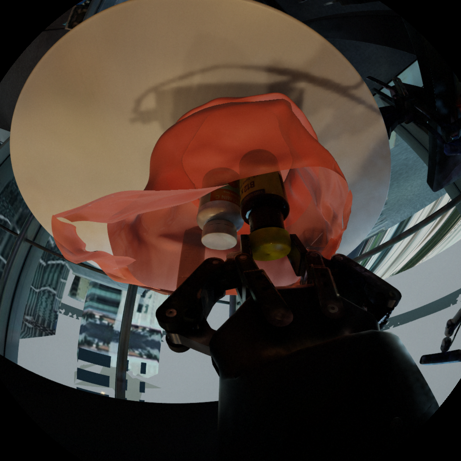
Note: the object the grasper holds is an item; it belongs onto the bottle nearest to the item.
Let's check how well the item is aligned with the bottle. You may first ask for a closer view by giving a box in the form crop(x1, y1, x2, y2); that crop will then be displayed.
crop(210, 190, 310, 290)
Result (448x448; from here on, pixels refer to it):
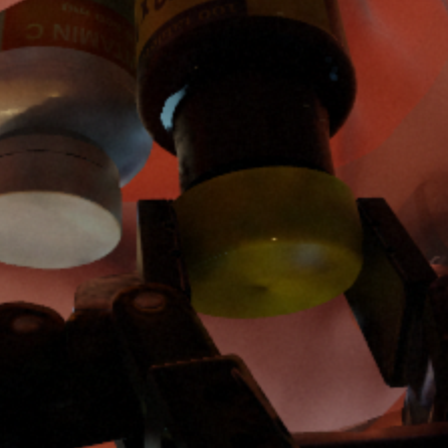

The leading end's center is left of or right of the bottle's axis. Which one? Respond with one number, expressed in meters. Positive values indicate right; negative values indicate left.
0.000

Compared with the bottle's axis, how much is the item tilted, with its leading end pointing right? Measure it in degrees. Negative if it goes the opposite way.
-1.6

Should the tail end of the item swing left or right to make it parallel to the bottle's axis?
left

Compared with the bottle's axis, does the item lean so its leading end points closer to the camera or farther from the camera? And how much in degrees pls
closer, 2.6°

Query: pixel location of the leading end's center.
[259, 218]

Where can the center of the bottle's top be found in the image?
[259, 201]

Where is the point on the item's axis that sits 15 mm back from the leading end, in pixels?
[267, 286]

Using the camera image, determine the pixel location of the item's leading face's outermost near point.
[253, 168]

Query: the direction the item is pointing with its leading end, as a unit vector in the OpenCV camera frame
[-0.02, -0.86, 0.51]

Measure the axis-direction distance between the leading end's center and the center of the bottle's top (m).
0.004 m

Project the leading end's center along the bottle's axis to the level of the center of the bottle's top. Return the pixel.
[257, 201]

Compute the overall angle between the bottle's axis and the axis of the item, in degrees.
3.1°
